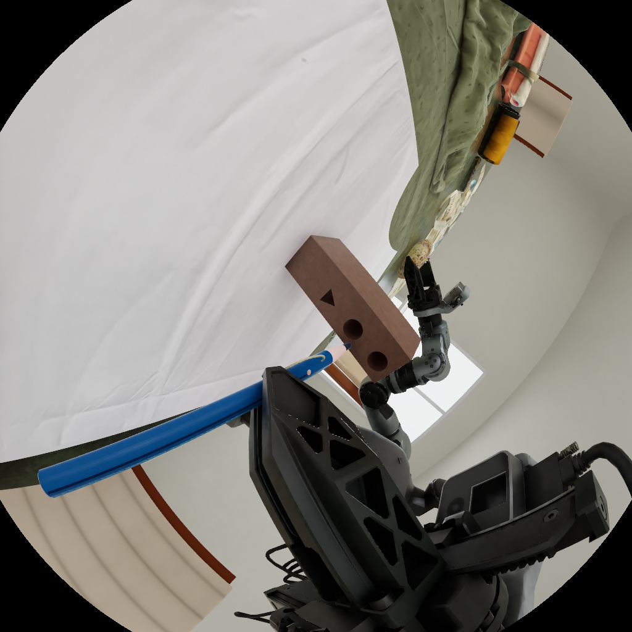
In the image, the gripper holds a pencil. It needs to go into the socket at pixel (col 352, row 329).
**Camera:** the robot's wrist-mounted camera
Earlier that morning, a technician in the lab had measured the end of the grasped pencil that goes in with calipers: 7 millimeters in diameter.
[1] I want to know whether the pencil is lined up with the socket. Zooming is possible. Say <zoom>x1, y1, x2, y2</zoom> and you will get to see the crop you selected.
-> <zoom>310, 290, 410, 390</zoom>
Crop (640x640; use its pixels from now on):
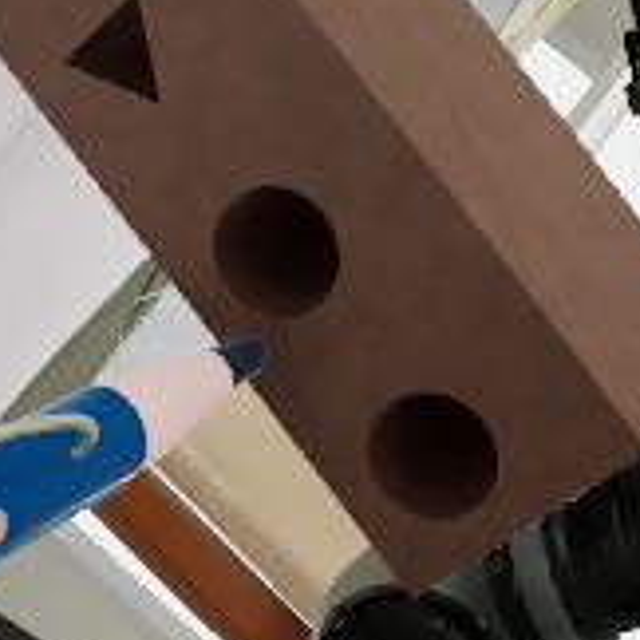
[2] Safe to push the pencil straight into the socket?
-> No. Tilt the pencil's tail end 6° to the right, pivoting on its leading end. Shift the pencil 7.6 mm toward the top of the picture. Then guide it straight in.
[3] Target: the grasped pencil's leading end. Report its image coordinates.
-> x=261, y=347
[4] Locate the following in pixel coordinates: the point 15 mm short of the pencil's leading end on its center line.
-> x=157, y=405
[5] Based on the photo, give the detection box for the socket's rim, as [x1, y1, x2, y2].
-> [213, 185, 339, 318]
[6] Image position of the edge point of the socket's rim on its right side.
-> x=339, y=262
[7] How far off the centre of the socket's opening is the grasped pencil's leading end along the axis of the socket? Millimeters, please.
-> 1.1 mm
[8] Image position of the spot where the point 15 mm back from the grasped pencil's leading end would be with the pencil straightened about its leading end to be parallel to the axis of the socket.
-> x=177, y=411
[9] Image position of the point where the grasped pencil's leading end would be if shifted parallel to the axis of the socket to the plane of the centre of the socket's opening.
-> x=266, y=343
